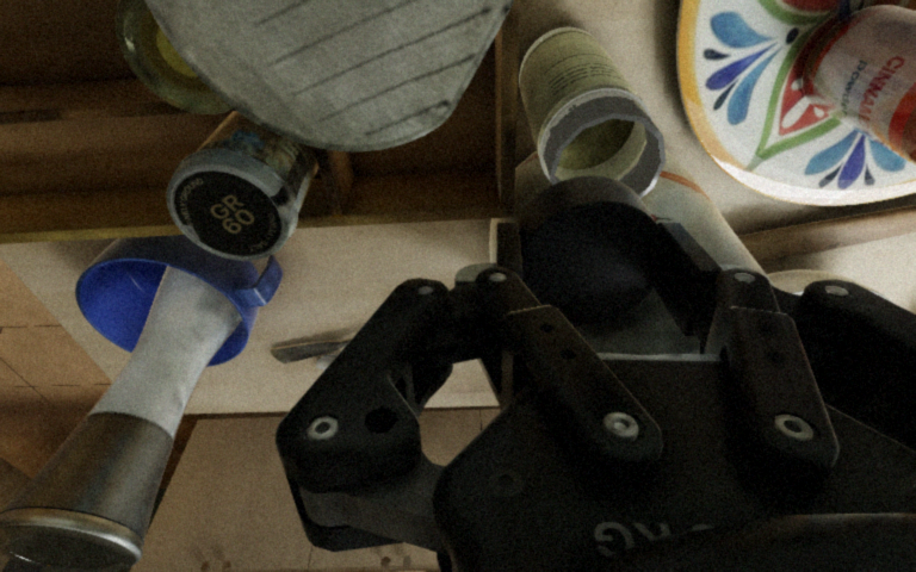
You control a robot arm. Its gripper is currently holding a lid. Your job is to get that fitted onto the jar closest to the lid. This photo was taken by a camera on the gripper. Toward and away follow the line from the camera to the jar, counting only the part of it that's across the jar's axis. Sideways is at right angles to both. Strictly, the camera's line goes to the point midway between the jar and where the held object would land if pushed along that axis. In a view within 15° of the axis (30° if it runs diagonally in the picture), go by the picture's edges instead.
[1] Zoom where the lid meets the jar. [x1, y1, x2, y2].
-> [450, 80, 740, 370]
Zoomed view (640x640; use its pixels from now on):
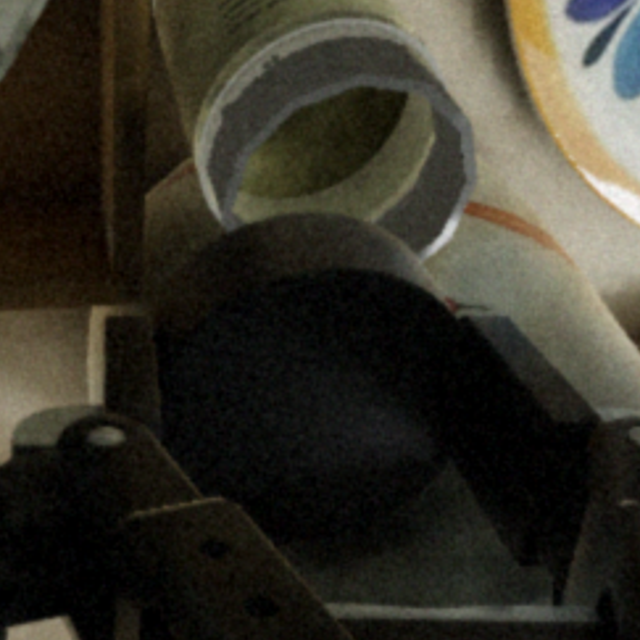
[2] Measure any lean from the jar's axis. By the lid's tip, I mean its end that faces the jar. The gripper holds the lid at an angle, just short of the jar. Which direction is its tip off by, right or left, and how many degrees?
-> Left, 3 degrees
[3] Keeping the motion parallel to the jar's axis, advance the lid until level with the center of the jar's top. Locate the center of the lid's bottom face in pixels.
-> (254, 266)
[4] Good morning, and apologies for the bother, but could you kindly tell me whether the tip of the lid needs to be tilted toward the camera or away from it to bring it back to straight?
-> Toward
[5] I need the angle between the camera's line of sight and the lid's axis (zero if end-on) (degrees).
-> 32°
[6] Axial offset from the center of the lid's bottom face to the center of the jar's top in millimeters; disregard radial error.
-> 27.1 mm
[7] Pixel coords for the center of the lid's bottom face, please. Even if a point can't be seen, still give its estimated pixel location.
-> (284, 355)
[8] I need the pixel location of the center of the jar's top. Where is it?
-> (349, 198)
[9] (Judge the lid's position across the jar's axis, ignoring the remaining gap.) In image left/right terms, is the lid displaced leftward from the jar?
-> Yes
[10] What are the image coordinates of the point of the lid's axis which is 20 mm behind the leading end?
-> (310, 421)
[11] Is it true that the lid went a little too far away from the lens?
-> Yes
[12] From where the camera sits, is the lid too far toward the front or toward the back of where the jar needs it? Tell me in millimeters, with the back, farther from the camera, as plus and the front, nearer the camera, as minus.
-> +5.2 mm
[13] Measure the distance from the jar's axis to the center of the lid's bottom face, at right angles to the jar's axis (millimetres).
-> 19.9 mm
